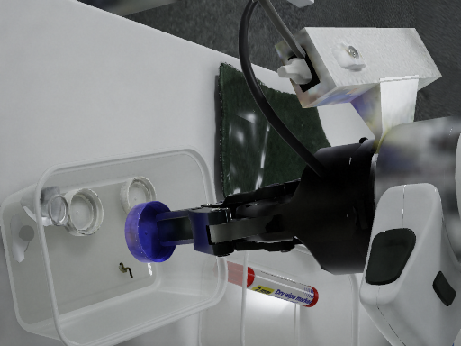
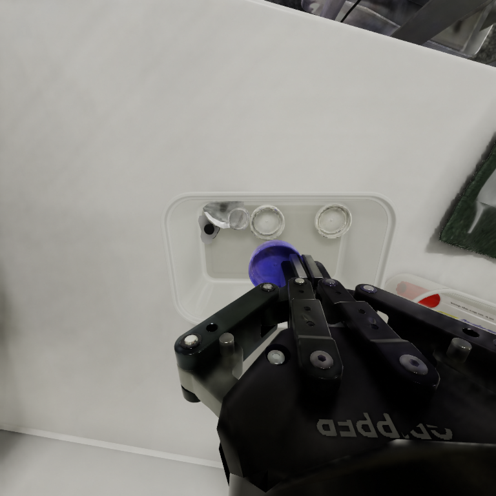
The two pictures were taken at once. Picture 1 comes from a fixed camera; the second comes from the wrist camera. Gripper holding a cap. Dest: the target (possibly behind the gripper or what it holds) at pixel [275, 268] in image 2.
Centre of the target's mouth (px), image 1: (143,241)
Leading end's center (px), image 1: (144,233)
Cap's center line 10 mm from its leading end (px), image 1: (156,231)
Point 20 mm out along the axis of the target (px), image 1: (166,238)
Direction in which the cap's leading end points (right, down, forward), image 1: [-0.80, 0.12, 0.59]
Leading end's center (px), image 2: (275,264)
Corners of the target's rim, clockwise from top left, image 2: (159,196), (402,196), (370,326), (178,323)
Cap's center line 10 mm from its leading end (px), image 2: (276,270)
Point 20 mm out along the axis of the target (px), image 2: (278,281)
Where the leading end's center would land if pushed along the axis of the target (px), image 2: (274,262)
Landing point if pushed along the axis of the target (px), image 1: (140,233)

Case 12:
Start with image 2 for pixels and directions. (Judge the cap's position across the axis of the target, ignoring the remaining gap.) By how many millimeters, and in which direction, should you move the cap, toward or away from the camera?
5.3 mm away from the camera

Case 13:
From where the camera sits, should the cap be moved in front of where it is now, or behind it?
behind

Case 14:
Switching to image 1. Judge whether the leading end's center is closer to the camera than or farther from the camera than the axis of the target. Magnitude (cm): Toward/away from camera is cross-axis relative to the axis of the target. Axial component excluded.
Closer, 0.14 cm

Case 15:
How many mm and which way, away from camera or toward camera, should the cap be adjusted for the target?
1.4 mm away from the camera.
